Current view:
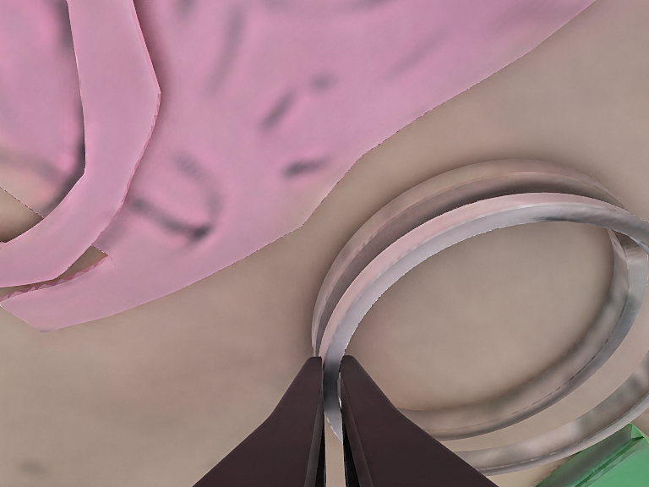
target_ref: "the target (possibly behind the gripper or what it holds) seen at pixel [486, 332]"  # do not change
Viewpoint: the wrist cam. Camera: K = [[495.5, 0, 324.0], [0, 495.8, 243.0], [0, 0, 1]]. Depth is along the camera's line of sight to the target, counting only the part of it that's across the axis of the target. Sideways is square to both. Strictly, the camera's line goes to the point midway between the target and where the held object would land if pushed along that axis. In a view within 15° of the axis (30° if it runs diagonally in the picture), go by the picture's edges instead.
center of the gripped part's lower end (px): (494, 352)
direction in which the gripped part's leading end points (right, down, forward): [-0.06, -0.51, 0.86]
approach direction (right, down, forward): [-0.19, -0.51, 0.84]
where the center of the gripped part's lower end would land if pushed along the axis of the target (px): (480, 333)

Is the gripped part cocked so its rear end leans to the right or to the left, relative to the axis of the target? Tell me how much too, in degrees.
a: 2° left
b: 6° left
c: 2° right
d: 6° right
b

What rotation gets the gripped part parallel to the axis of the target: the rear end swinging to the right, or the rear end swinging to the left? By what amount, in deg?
right, 6°

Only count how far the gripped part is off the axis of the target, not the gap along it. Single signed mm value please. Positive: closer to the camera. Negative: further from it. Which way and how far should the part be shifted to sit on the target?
-0.9

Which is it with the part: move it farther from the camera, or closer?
Move it farther from the camera, 0.9 mm.

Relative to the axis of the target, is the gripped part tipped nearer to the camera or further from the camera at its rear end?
nearer

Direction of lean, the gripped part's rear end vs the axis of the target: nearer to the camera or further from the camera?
nearer

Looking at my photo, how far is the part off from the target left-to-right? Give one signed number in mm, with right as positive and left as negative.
-1.4 mm
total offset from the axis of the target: 1.6 mm
